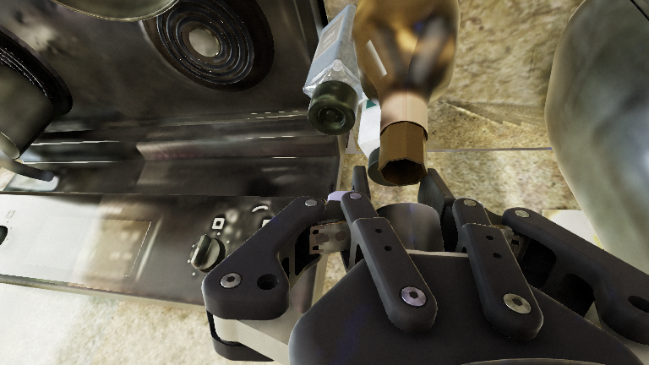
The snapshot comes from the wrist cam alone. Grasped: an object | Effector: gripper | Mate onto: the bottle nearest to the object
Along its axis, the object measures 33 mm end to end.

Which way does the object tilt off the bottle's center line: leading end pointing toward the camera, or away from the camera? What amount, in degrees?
5 degrees toward
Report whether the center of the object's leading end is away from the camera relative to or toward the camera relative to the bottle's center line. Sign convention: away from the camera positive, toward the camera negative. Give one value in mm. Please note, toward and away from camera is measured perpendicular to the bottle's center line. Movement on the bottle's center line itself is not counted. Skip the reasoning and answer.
-4.1
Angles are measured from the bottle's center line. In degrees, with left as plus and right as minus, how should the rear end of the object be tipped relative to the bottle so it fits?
+5°
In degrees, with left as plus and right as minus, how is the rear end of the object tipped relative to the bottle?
-5°
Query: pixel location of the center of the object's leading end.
x=403, y=216
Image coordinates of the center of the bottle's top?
x=402, y=172
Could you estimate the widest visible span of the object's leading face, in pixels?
69
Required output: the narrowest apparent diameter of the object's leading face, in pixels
28
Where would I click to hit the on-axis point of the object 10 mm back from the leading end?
x=405, y=236
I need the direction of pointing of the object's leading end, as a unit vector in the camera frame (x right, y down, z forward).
[0.06, -0.85, 0.52]
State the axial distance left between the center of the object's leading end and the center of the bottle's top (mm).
28.8
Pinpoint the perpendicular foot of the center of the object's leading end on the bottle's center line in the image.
x=401, y=220
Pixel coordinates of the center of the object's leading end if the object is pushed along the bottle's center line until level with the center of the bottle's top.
x=404, y=167
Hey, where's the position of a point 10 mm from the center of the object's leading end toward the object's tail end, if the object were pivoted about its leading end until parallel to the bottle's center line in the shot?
x=403, y=235
